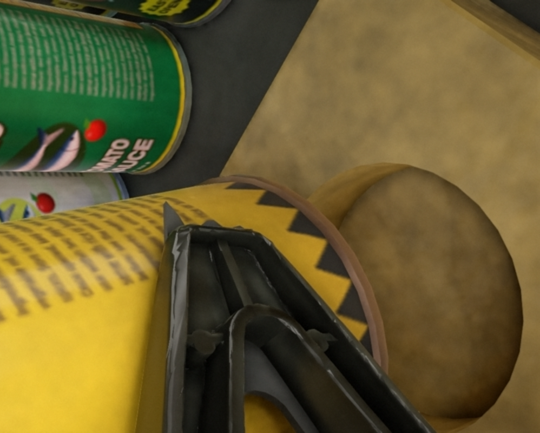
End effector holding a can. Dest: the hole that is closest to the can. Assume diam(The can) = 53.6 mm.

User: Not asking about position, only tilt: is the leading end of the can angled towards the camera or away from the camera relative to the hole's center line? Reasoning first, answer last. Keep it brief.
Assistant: If it were straight, the can would be seen about 44° from end-on
It's seen about 47° from end-on
Its back end leans 47 - 44 = 3° away from the camera, so its leading end points towards the camera
So: towards
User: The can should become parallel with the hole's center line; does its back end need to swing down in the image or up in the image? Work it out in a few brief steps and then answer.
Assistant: Leading end at [255, 327]
30 mm back along its center line: [115, 382]
If it were straight, that would be at [115, 356]
The difference has a component of 25.9 px down in the image
At about 6.98 px/mm, that's 25.9 / 6.98 = 3.7 mm
Its back end leans asin(3.7 / 30) = 7° that way, so its leading end points up in the image
So: up
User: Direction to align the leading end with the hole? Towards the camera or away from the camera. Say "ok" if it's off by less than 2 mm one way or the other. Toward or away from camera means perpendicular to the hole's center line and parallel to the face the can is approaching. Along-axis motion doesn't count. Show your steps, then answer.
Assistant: Leading end at [255, 327], hole at [381, 301]
Gap along the axis ≈ 30.6 mm
Pushed straight in, it lands at [357, 305]
Its miss has a component of 24.7 px away from the camera
Scale that way ≈ 4.19 px/mm
Offset = 24.7 / 4.19 = 5.9 mm
So: towards
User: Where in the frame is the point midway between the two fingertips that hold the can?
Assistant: [122, 343]
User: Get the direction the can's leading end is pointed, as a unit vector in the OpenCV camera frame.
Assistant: [0.74, -0.17, 0.65]
